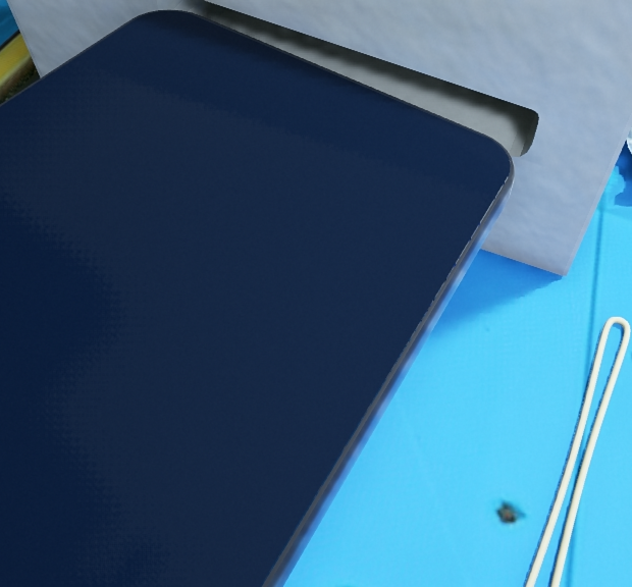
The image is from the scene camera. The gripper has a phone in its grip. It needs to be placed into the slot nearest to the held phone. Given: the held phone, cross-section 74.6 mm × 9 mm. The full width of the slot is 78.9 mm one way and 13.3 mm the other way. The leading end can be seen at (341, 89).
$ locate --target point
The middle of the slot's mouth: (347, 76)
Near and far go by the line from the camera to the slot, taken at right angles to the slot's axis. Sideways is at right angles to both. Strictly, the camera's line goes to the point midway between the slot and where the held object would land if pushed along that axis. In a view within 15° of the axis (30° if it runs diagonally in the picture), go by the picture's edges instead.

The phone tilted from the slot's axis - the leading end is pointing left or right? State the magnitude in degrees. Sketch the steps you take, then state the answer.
Leading end at (341, 89)
50 mm back along its center line: (160, 274)
If it were straight, that would be at (201, 295)
The difference has a component of 46.1 px left
At about 7.68 px/mm, that's 46.1 / 7.68 = 6.0 mm
Its back end leans asin(6.0 / 50) = 7° that way, so its leading end points right
=> 7° right
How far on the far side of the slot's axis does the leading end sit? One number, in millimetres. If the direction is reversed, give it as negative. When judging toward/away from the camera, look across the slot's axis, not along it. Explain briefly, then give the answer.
Leading end at (341, 89), slot at (347, 76)
Gap along the axis ≈ 10.1 mm
Pushed straight in, it lands at (362, 59)
Its miss has a component of 22.6 px toward the camera
Scale that way ≈ 3.76 px/mm
Offset = 22.6 / 3.76 = 6.0 mm
=> -6.0
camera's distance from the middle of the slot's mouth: 14.8 cm
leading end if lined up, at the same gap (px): (326, 106)
